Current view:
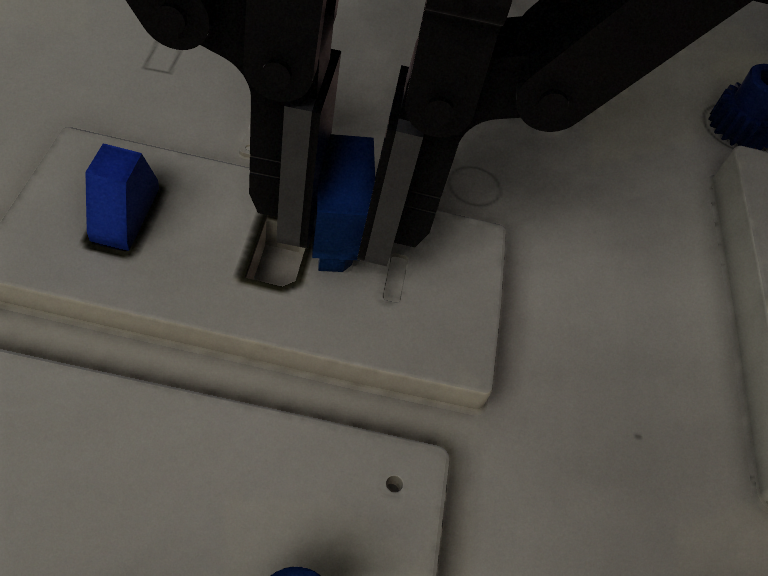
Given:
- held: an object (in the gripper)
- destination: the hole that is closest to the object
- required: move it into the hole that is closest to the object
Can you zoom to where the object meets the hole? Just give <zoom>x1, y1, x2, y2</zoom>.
<zoom>190, 80, 440, 330</zoom>
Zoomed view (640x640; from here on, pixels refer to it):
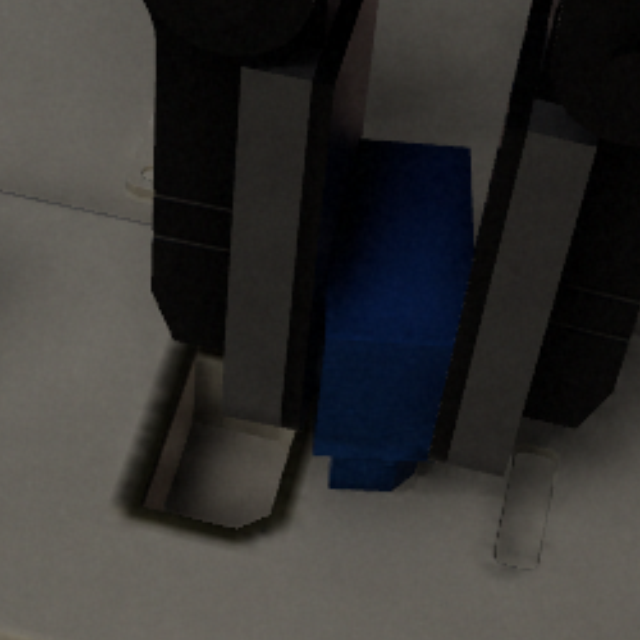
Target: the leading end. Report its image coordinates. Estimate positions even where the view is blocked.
[372, 414]
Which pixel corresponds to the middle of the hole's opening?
[228, 435]
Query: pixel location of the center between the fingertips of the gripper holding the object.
[392, 318]
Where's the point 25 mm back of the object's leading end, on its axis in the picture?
[399, 247]
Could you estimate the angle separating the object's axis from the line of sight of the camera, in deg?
33.7°
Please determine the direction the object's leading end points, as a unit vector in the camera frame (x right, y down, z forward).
[-0.15, 0.50, 0.86]
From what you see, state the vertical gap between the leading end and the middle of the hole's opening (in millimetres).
1.5 mm
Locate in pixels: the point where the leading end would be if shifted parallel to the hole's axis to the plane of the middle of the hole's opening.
[370, 425]
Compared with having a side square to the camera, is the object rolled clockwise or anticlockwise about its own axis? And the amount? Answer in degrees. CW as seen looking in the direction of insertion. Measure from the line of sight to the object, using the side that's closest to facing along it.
Anticlockwise, 7.4°
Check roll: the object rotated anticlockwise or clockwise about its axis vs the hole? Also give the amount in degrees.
Anticlockwise, 12.3°
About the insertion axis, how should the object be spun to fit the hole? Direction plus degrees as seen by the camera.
CW 12.3°
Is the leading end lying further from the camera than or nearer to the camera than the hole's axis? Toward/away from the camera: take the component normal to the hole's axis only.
Further
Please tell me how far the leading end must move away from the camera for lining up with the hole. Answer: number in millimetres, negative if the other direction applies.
-3.1
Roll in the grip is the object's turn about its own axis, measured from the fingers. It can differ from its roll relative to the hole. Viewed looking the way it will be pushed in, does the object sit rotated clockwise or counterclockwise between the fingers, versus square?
counterclockwise
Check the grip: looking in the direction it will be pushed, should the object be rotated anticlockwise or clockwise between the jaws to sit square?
It should be rotated clockwise between the jaws.
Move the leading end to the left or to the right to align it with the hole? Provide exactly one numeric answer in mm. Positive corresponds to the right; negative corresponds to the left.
-13.0
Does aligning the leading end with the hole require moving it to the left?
Yes
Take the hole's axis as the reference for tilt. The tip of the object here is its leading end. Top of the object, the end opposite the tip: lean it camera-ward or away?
Away
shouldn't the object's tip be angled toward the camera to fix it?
yes
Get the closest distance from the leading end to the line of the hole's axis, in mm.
13.3 mm
